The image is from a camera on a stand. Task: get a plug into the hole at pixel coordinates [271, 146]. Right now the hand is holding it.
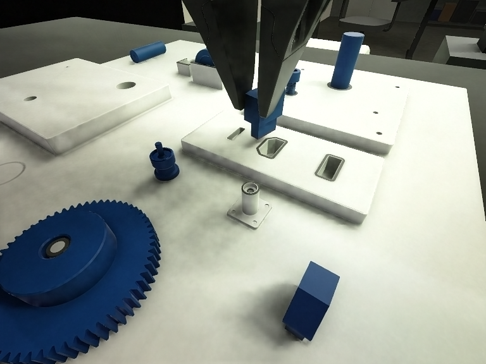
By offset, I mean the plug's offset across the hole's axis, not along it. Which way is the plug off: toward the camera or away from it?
Away from the camera, 7 mm.
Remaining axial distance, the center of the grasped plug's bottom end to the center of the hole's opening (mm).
6 mm
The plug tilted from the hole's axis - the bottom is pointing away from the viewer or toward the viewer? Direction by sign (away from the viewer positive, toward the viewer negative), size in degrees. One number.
0
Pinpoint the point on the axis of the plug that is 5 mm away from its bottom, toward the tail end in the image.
(262, 125)
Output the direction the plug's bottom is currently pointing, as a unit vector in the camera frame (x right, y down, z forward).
[0.00, 0.72, 0.70]
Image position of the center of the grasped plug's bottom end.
(262, 132)
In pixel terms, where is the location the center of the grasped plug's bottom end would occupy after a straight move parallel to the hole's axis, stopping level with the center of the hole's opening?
(261, 139)
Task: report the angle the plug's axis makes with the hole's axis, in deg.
1°
